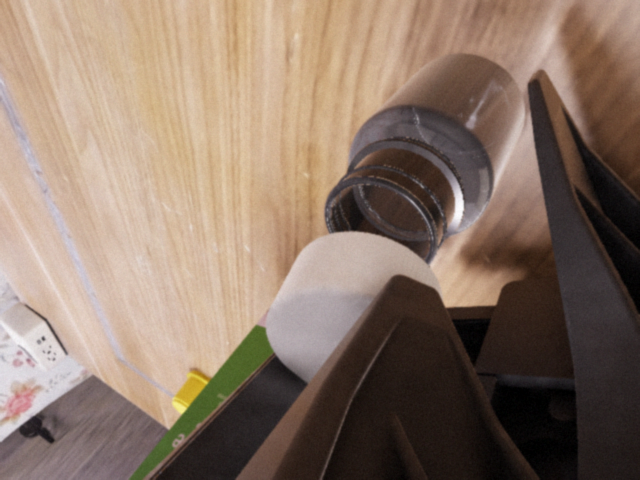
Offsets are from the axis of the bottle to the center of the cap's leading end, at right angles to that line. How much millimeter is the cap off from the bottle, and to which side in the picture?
6 mm to the right

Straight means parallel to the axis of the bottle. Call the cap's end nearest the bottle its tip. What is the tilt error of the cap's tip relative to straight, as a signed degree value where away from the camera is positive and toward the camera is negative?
+8°

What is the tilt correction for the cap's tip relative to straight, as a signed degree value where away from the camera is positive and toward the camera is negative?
-8°

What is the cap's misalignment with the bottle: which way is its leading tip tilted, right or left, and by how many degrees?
Left, 10 degrees

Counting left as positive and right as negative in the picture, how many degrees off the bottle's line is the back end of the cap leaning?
-10°

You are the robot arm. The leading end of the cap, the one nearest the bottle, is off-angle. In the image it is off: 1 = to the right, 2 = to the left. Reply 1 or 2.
2

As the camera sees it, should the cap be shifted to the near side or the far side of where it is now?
the near side
